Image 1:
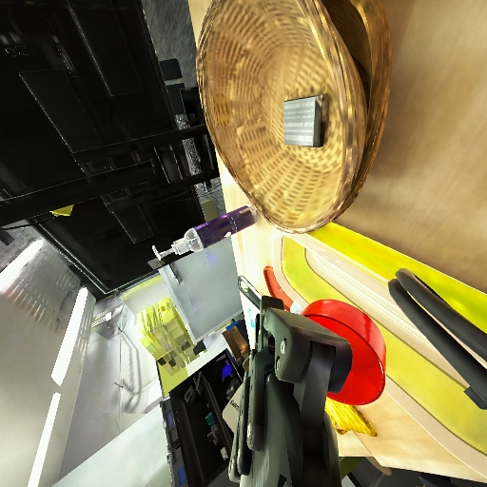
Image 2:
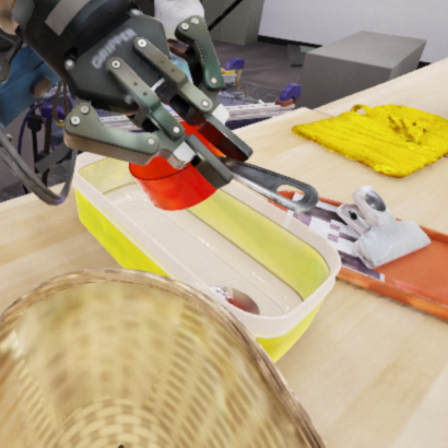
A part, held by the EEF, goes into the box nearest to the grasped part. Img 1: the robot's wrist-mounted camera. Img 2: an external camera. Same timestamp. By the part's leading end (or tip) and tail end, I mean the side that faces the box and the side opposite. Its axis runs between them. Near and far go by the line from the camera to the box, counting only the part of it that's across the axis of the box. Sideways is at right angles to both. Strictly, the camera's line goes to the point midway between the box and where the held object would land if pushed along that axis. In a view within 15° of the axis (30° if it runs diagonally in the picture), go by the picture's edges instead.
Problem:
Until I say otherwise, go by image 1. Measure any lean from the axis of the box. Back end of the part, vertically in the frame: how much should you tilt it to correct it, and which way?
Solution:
11.6°, up

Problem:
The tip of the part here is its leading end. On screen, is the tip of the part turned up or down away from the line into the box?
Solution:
up

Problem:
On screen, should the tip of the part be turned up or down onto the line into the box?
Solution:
down

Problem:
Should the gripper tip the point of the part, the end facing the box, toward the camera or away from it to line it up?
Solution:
Toward the camera

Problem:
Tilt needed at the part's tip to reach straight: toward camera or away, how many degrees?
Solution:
Toward, 28.3°
